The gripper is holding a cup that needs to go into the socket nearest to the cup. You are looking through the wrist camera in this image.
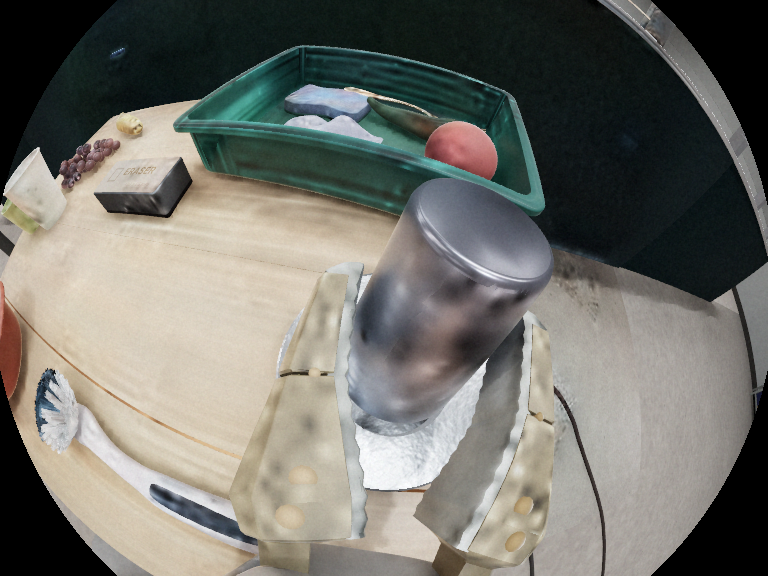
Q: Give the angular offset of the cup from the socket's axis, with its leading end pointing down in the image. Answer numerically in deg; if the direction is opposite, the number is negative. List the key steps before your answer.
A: Leading end at (399, 360)
50 mm back along its center line: (430, 316)
If it were straight, that would be at (424, 338)
The difference has a component of 23.1 px up in the image
At about 2.27 px/mm, that's 23.1 / 2.27 = 10.2 mm
Its rear end leans asin(10.2 / 50) = 12° that way, so its leading end points down in the image
=> +12
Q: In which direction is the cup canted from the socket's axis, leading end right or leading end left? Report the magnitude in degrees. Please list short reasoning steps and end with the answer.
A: Leading end at (399, 360)
50 mm back along its center line: (430, 316)
If it were straight, that would be at (424, 338)
The difference has a component of 8.0 px right
At about 2.27 px/mm, that's 8.0 / 2.27 = 3.5 mm
Its rear end leans asin(3.5 / 50) = 4° that way, so its leading end points left
=> 4° left
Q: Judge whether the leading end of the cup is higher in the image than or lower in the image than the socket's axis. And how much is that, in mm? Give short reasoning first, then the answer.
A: Leading end at (399, 360), socket at (394, 377)
Gap along the axis ≈ 15.7 mm
Pushed straight in, it lands at (395, 364)
Its miss has a component of 12.3 px up in the image
Scale that way ≈ 1.54 px/mm
Offset = 12.3 / 1.54 = 8.0 mm
=> 8.0 mm higher
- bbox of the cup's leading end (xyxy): [335, 306, 458, 423]
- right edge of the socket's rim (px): (451, 376)
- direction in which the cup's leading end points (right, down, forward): [-0.21, 0.60, 0.77]
